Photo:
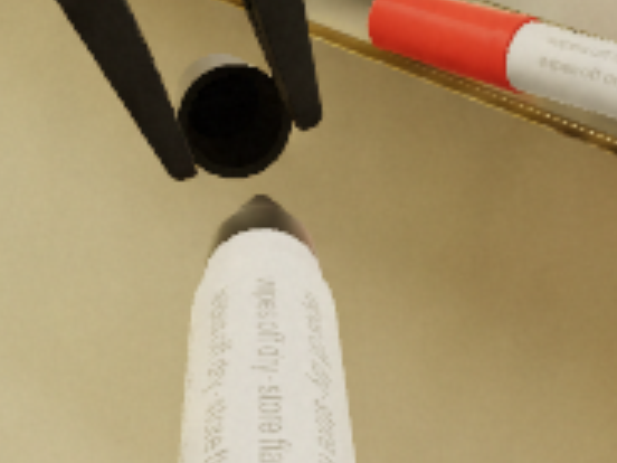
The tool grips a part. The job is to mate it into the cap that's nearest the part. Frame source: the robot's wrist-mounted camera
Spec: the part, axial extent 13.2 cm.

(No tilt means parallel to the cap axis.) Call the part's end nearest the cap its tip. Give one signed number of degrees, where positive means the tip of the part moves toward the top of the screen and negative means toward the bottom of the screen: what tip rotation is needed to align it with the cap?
-11.3
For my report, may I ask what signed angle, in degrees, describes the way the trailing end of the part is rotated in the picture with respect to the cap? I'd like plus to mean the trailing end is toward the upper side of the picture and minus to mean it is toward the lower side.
-11.3°
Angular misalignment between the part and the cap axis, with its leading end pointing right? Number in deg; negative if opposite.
4.5
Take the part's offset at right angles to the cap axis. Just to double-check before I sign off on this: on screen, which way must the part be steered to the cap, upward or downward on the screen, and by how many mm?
Upward, 7 mm
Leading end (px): (260, 202)
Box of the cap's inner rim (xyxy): [188, 75, 280, 167]
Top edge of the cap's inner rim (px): (234, 74)
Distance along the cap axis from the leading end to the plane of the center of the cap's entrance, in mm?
Unclear from nearly end-on: about 28 to 52 mm. A look from the side would settle it.
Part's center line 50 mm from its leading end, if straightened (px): (305, 283)
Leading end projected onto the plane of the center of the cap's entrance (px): (240, 166)
